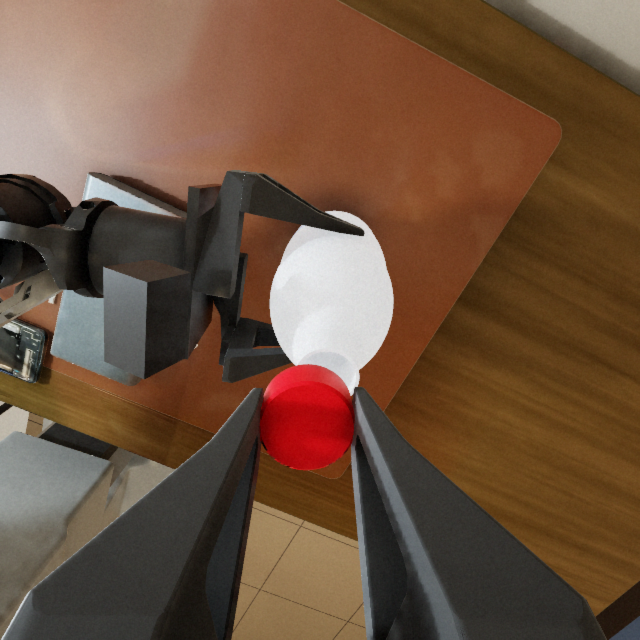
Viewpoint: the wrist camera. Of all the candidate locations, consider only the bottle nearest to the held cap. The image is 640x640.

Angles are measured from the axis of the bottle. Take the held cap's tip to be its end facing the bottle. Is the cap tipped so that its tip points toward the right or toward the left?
Its tip points toward the left.
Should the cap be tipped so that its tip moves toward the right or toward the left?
Its tip should move toward the right.
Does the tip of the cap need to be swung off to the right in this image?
Yes.
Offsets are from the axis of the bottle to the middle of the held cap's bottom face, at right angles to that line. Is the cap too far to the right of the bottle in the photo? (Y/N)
N
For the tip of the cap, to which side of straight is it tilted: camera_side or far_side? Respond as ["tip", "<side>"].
["tip", "far_side"]
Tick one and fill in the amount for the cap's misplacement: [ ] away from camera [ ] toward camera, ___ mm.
Away from camera, 4 mm
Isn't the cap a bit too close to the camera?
No
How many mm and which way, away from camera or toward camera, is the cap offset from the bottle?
4 mm away from the camera.
